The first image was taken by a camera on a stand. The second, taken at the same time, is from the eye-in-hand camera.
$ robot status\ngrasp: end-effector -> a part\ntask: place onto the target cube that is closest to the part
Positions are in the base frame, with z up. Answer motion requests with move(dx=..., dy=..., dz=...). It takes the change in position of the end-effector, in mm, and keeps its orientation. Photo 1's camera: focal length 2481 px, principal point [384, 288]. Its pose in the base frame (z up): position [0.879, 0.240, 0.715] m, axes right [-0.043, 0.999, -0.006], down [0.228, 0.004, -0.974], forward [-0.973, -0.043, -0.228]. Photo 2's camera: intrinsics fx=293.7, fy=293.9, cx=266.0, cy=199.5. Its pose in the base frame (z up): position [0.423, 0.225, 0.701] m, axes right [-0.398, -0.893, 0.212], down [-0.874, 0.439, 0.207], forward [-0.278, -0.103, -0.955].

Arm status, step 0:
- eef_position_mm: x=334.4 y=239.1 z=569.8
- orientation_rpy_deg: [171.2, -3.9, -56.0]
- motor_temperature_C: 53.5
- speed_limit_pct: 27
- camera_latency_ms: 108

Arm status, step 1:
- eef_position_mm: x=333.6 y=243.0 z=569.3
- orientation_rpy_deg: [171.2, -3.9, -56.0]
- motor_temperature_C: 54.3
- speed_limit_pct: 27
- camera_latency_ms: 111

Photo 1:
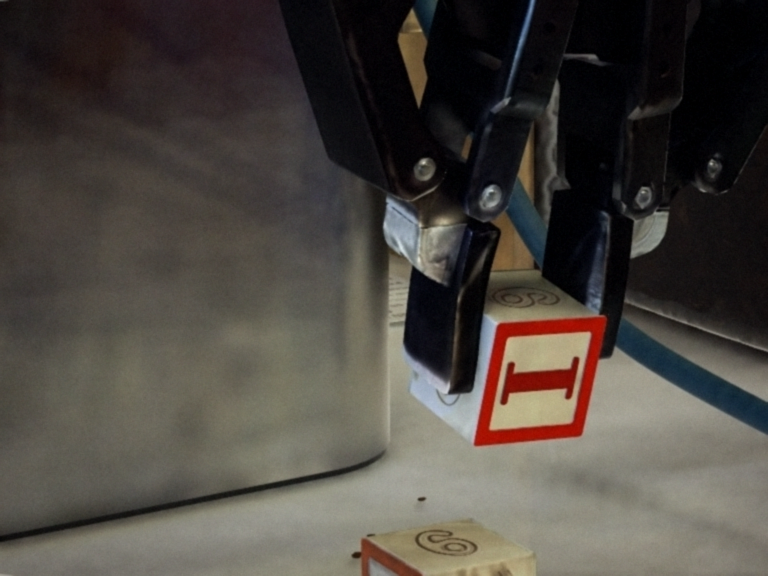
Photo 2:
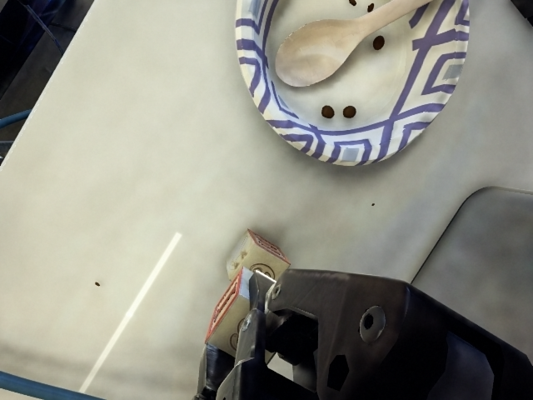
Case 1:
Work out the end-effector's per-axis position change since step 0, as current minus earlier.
x=-0.8 y=3.9 z=-0.5
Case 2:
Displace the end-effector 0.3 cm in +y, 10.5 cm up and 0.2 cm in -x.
move(dx=-2.0, dy=3.0, dz=105.0)
